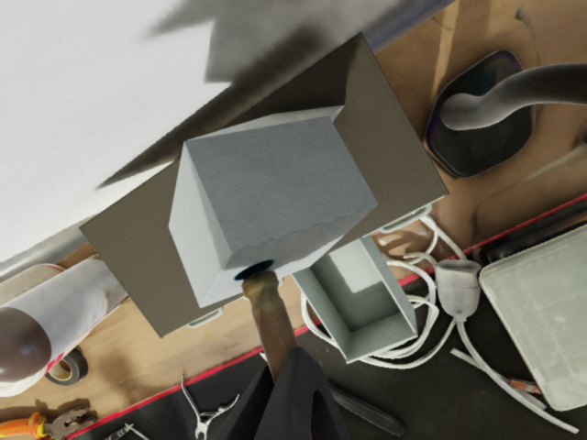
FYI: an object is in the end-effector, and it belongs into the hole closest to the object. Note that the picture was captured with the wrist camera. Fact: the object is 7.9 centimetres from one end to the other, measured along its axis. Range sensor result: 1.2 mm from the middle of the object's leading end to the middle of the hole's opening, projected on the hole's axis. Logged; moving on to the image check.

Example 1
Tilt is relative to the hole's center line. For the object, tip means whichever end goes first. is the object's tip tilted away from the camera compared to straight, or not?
yes
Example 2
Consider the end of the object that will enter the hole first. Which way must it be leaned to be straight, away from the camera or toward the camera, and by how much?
Toward the camera, 8°
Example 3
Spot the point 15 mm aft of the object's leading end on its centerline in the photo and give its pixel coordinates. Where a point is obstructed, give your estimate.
(271, 313)
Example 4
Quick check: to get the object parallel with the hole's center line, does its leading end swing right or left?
Left
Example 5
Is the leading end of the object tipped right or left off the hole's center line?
Right
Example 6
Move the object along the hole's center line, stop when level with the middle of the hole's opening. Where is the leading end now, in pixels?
(256, 274)
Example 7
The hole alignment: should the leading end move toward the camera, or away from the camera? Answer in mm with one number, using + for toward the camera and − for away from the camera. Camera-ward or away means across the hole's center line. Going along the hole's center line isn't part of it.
8.9
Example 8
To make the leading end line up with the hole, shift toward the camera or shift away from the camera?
Toward
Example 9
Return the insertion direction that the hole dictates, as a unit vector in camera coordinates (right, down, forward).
[-0.42, -0.86, 0.27]
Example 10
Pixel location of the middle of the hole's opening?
(254, 270)
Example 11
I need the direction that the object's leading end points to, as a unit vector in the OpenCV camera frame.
[-0.37, -0.83, 0.41]
